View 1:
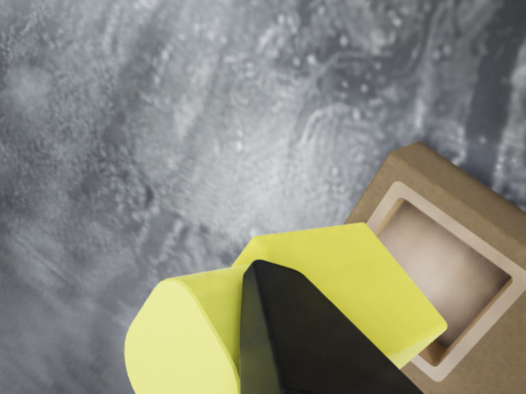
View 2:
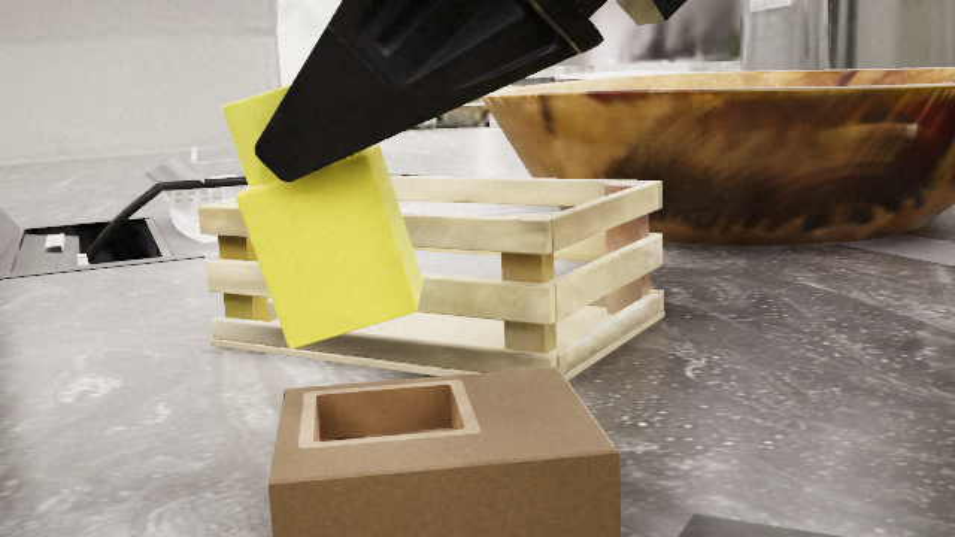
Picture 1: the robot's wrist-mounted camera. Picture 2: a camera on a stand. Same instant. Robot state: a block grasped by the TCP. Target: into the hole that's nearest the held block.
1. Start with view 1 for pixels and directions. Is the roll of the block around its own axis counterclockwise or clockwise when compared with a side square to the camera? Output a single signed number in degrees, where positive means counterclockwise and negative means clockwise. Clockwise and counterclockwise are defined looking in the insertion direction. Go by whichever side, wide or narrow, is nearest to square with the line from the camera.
21
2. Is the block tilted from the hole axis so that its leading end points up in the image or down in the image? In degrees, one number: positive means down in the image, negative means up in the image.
8
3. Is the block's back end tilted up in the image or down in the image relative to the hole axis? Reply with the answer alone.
Up
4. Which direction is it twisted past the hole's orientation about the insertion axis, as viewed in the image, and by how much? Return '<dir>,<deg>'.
clockwise,7
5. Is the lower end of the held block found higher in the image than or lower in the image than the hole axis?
Higher
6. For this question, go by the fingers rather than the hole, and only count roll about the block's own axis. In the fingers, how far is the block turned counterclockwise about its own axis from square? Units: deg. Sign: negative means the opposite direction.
-1
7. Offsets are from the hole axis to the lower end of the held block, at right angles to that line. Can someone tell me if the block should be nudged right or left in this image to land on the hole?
It should be nudged right.
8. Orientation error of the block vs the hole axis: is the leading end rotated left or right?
Right
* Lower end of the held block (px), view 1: (364, 310)
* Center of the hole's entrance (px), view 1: (417, 283)
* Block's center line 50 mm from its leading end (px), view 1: (208, 360)
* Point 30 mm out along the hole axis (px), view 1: (379, 324)
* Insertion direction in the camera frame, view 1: [0.54, -0.20, 0.82]
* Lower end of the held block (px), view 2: (359, 313)
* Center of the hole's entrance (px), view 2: (386, 411)
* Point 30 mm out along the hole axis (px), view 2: (379, 296)
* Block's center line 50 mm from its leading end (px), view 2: (293, 118)
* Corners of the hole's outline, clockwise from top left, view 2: (316, 394), (450, 384), (465, 429), (312, 442)
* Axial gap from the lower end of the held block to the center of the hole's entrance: 26.4 mm
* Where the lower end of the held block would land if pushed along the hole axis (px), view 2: (366, 415)
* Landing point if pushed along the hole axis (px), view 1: (399, 276)
